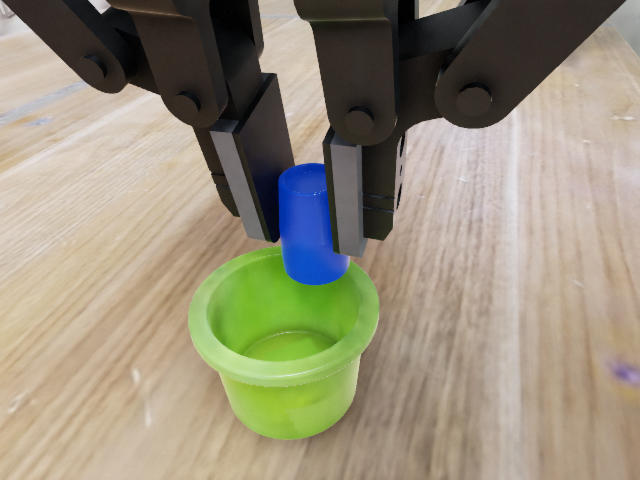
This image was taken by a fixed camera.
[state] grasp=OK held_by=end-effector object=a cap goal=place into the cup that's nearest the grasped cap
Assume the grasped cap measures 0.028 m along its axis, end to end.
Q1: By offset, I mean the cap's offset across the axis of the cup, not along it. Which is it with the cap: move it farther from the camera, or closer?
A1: Move it closer to the camera, 8.5 mm.

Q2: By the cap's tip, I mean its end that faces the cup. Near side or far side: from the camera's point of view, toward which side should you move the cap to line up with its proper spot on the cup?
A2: Near side

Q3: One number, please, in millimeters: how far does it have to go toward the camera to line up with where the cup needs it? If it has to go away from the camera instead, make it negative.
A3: +8.5 mm

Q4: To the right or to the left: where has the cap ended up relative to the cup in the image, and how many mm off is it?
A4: To the right, 9.7 mm

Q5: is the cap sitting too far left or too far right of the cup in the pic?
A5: too far right

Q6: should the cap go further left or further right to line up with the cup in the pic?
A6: further left

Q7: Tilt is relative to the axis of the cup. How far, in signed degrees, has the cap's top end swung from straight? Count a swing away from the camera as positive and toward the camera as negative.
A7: -3°

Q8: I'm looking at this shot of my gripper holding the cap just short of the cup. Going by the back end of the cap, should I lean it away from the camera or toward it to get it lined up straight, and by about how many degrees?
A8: Away from the camera, 3°

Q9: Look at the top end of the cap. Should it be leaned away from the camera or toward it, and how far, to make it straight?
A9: Away from the camera, 3 degrees

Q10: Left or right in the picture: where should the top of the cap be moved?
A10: Right

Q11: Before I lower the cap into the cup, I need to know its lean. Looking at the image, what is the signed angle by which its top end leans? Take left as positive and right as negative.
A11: 2°
